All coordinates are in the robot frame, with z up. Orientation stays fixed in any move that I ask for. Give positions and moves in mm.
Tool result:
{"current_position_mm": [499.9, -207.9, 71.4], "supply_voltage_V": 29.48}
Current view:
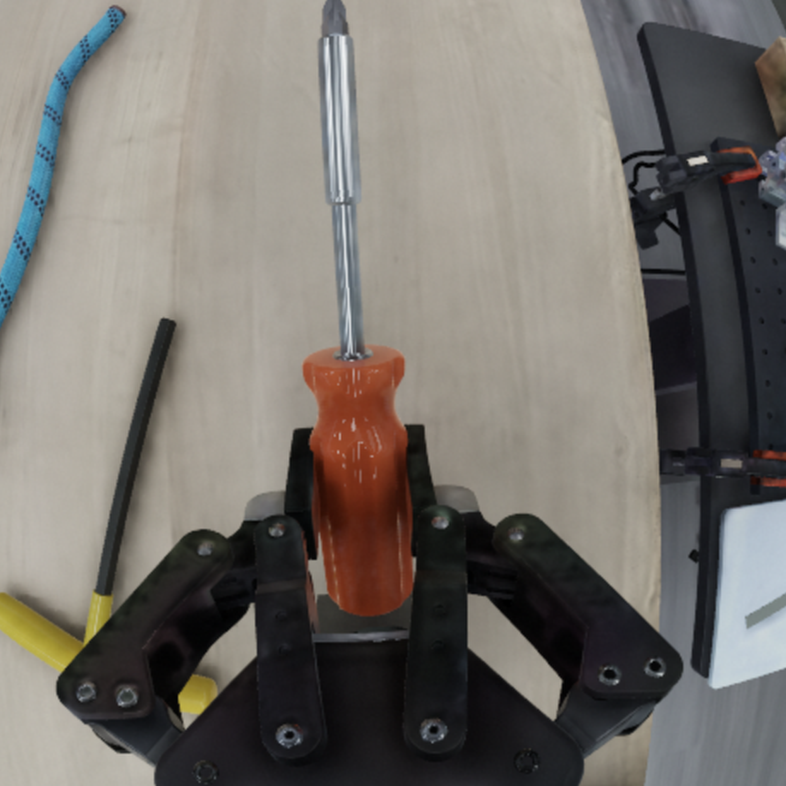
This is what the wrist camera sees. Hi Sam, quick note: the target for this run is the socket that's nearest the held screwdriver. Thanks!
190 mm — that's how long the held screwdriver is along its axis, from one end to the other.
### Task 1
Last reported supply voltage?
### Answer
29.48 V
